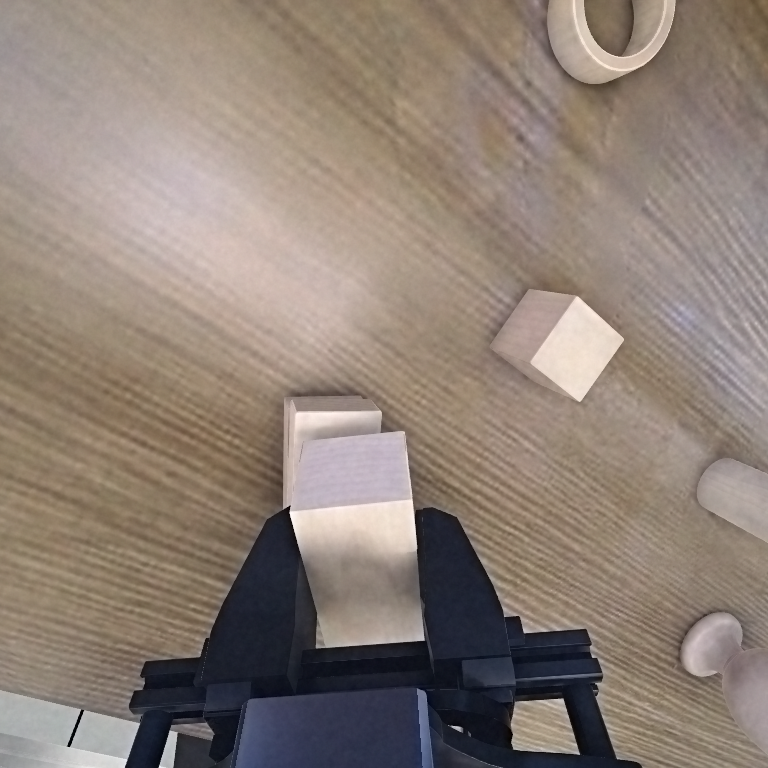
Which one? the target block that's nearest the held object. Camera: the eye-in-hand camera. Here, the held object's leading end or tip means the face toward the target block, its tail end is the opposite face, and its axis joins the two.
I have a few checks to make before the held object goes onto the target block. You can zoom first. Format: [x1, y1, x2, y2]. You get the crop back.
[250, 370, 600, 720]
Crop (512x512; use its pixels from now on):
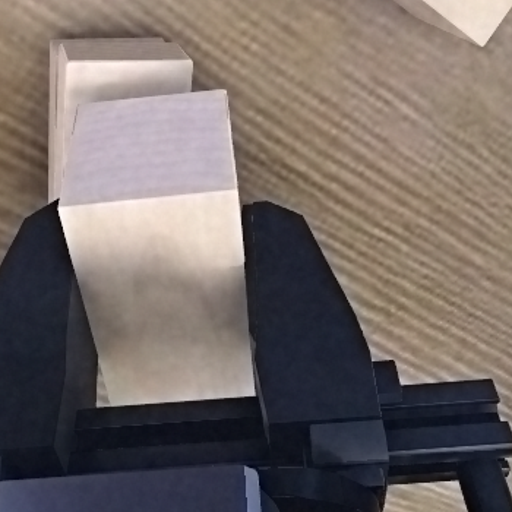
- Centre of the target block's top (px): (124, 186)
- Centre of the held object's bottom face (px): (170, 210)
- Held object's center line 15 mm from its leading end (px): (170, 264)
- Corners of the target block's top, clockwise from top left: (64, 61), (195, 59), (176, 296), (55, 309)
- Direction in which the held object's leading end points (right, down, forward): [-0.03, -0.50, 0.87]
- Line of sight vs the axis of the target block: 30.0 degrees
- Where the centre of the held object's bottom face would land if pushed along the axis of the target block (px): (157, 184)

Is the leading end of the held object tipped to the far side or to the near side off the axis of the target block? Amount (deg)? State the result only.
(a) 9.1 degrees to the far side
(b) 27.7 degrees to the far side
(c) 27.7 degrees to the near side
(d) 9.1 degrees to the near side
d

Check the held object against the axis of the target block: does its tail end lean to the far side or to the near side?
Far side

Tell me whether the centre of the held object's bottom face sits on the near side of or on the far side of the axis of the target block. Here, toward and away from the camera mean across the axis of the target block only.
Far side

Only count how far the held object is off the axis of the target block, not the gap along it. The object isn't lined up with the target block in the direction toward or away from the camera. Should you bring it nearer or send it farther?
Nearer

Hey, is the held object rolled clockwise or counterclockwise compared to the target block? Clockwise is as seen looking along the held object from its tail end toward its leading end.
Counterclockwise

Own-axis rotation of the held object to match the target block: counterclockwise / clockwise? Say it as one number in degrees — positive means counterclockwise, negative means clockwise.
-12.9

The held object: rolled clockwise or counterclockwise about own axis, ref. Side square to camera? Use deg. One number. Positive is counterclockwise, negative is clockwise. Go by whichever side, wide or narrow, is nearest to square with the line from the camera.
6.7

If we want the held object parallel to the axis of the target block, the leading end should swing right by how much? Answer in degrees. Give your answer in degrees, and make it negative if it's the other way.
-17.9
